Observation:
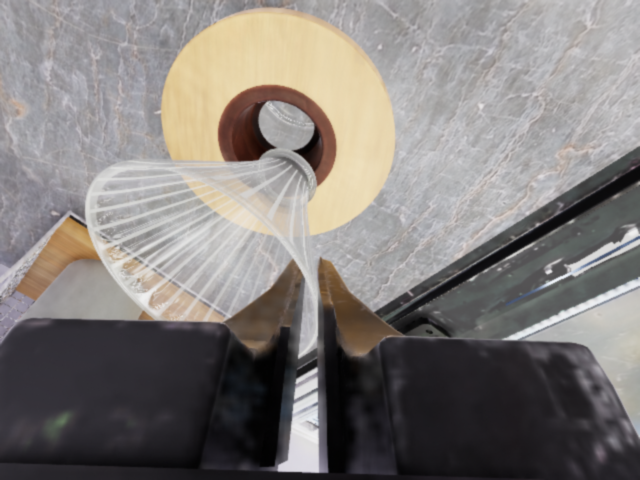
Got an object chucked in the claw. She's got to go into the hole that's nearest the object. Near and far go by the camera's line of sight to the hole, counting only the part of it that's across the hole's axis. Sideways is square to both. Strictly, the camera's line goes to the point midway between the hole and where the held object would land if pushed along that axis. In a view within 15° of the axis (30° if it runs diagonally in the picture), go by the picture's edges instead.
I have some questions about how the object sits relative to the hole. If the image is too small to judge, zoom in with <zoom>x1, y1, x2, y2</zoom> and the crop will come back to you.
<zoom>100, 10, 410, 320</zoom>
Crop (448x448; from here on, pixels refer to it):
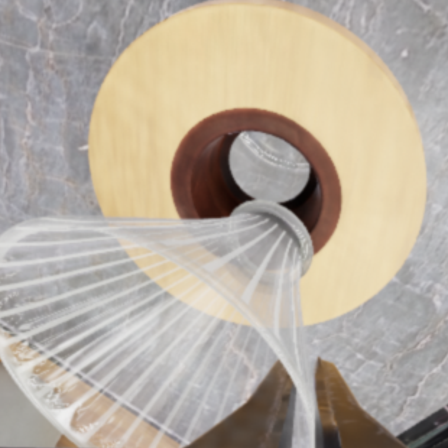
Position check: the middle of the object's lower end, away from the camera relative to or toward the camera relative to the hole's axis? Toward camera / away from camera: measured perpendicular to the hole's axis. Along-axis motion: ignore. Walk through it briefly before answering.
Leading end at [270, 242], hole at [255, 197]
Gap along the axis ≈ 8.5 mm
Pushed straight in, it lands at [274, 230]
Its miss has a component of 23.5 px away from the camera
Scale that way ≈ 2.42 px/mm
Offset = 23.5 / 2.42 = 9.7 mm
Answer: Away
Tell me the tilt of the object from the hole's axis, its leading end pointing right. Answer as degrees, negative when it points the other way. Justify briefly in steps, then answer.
Leading end at [270, 242]
50 mm back along its center line: [199, 324]
If it were straight, that would be at [240, 330]
The difference has a component of 40.4 px left
At about 3.49 px/mm, that's 40.4 / 3.49 = 11.6 mm
Its back end leans asin(11.6 / 50) = 13° that way, so its leading end points right
Answer: 13
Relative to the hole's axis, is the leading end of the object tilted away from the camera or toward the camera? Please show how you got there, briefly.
If it were straight, the object would be seen about 32° from end-on
It's seen about 39° from end-on
Its back end leans 39 - 32 = 7° away from the camera, so its leading end points toward the camera
Answer: Toward
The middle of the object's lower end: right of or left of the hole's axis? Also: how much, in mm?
10.6 mm right
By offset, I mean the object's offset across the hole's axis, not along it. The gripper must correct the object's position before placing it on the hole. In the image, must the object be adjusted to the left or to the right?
To the left
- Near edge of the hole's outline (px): [277, 137]
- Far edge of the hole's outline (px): [236, 249]
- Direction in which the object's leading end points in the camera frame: [0.35, -0.60, 0.72]
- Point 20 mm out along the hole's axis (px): [243, 224]
